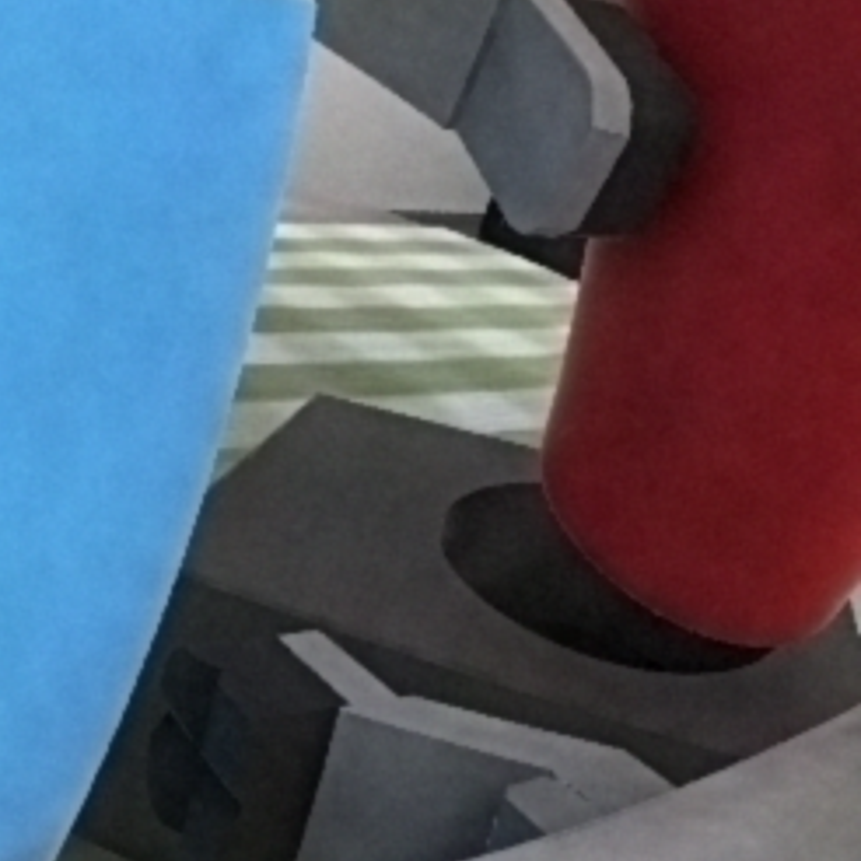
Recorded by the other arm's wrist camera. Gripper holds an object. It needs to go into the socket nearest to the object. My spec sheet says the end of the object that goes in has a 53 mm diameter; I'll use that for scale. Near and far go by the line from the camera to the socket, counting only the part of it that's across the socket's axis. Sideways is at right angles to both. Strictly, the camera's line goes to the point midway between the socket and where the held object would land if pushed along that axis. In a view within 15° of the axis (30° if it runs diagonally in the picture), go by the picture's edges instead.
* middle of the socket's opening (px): (617, 564)
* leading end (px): (691, 522)
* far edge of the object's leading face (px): (713, 445)
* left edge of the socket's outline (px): (448, 507)
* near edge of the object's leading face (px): (657, 622)
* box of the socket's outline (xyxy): [439, 481, 786, 673]
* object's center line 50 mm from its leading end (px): (845, 131)
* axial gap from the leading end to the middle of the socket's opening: 11.1 mm
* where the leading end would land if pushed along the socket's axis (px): (663, 601)
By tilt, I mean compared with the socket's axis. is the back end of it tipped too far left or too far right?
right
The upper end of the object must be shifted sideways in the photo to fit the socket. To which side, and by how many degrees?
Left, 10°
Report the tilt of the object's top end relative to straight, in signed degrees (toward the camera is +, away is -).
+8°
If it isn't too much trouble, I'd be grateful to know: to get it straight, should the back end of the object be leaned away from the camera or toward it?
Away
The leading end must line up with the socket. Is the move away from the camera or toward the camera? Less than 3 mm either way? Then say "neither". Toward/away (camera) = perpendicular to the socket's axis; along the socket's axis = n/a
away
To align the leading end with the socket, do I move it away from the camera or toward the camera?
away
